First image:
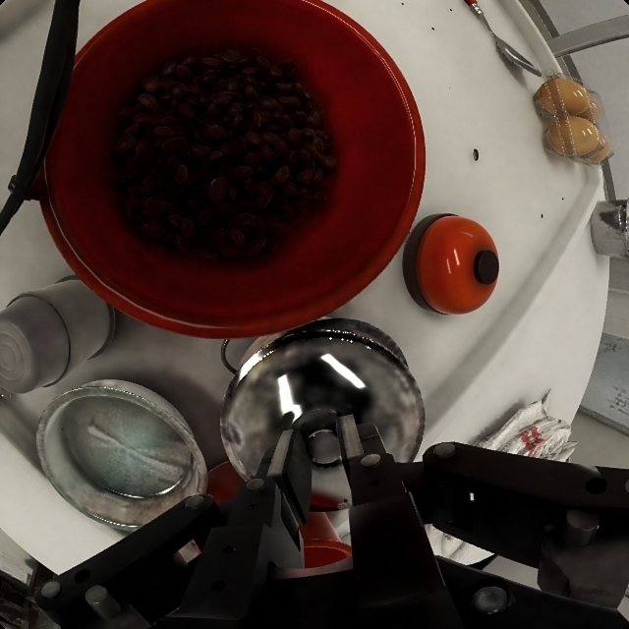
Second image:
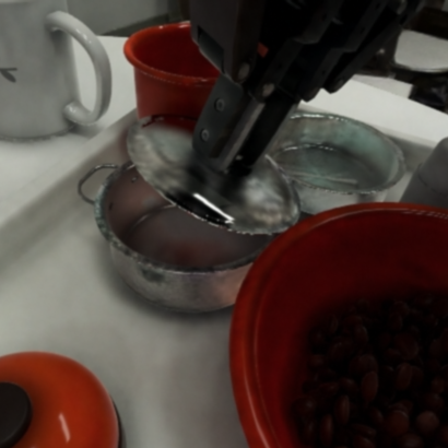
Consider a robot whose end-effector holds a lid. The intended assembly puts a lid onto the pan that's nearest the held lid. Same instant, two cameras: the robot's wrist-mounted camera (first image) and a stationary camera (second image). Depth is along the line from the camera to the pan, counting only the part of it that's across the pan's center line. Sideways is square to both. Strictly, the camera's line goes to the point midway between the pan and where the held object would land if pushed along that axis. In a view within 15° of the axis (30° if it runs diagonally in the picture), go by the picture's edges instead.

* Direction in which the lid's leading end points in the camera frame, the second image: [-0.42, 0.70, 0.58]
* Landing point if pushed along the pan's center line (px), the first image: x=309, y=414
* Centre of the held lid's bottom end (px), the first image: x=323, y=433

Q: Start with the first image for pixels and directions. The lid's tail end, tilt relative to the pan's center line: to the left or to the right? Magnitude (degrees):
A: 13° left

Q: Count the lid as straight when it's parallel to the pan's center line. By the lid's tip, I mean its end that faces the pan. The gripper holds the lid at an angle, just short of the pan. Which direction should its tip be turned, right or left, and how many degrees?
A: Left, 13 degrees

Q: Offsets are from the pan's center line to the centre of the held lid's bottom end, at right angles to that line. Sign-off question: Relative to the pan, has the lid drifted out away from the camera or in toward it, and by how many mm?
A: In toward the camera, 8.5 mm
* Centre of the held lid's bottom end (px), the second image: x=219, y=169
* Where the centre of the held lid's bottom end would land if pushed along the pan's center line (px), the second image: x=216, y=198
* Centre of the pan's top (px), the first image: x=330, y=415
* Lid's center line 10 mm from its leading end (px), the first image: x=324, y=444
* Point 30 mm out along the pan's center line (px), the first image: x=358, y=447
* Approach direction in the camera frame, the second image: [-0.09, 0.72, 0.69]
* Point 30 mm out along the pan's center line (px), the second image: x=196, y=149

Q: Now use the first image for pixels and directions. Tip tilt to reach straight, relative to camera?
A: 16° toward the camera.

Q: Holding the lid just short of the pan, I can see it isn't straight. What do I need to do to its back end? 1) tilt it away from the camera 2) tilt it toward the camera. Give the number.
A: 1
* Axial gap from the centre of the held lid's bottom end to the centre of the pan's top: 18.4 mm
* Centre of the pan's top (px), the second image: x=195, y=200
